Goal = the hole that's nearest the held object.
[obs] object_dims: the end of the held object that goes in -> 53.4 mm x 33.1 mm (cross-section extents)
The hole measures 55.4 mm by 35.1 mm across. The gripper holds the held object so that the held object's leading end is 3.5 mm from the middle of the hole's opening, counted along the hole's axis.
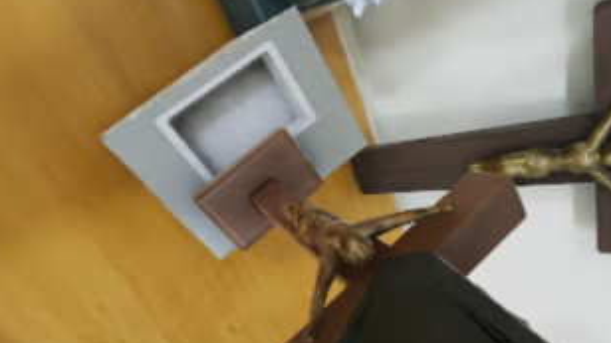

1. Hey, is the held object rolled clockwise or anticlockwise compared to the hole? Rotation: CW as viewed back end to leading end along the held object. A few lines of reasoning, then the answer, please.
Across its leading end, its midline runs from (215, 222) to (297, 154)
Matched to the hole, that would run from (214, 221) to (298, 156)
So it's rolled about 2° anticlockwise
So: Anticlockwise
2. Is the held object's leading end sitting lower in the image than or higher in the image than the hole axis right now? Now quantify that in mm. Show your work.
Leading end at (257, 188), hole at (242, 119)
Gap along the axis ≈ 3.5 mm
Pushed straight in, it lands at (255, 186)
Its miss has a component of 67.6 px toward the bottom of the picture
Scale that way ≈ 2.13 px/mm
Offset = 67.6 / 2.13 = 31.7 mm
So: 31.7 mm lower
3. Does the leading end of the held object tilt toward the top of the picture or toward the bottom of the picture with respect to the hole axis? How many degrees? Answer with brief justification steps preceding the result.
Leading end at (257, 188)
50 mm back along its center line: (285, 204)
If it were straight, that would be at (287, 213)
The difference has a component of 8.5 px toward the top of the picture
At about 2.5 px/mm, that's 8.5 / 2.5 = 3.4 mm
Its back end leans asin(3.4 / 50) = 4° that way, so its leading end points toward the bottom of the picture
So: 4 degrees down
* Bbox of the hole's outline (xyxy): [165, 49, 309, 185]
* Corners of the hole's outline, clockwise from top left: (165, 120), (266, 49), (309, 119), (220, 185)
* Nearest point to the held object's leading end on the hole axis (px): (244, 120)
